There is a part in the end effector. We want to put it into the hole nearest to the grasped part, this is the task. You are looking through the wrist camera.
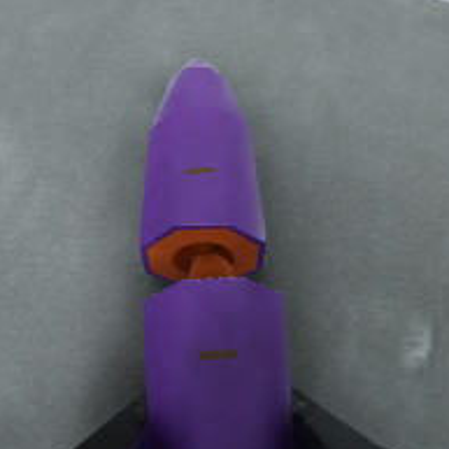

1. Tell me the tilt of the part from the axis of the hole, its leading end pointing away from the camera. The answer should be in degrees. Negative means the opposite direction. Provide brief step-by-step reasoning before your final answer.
Leading end at (210, 257)
30 mm back along its center line: (216, 365)
If it were straight, that would be at (213, 365)
The difference has a component of 0.1 px nearer to the camera
At about 1.25 px/mm, that's 0.1 / 1.25 = 0.1 mm
Its tail end leans asin(0.1 / 30) = 0° that way
So: 0
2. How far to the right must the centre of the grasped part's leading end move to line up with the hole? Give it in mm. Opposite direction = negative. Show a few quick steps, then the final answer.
Leading end at (210, 257), hole at (203, 258)
Gap along the axis ≈ 2.2 mm
Pushed straight in, it lands at (209, 250)
Its miss has a component of 6.8 px to the right
Scale that way ≈ 3.68 px/mm
Offset = 6.8 / 3.68 = 1.8 mm
So: -1.8
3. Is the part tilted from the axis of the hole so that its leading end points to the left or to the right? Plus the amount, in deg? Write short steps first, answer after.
Leading end at (210, 257)
30 mm back along its center line: (216, 365)
If it were straight, that would be at (213, 365)
The difference has a component of 2.8 px to the right
At about 4.13 px/mm, that's 2.8 / 4.13 = 0.7 mm
Its tail end leans asin(0.7 / 30) = 1° that way, so its leading end points to the left
So: 1° left
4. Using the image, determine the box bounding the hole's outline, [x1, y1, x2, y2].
[173, 243, 233, 272]
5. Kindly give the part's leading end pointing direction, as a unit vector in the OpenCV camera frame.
[-0.04, -0.88, 0.47]
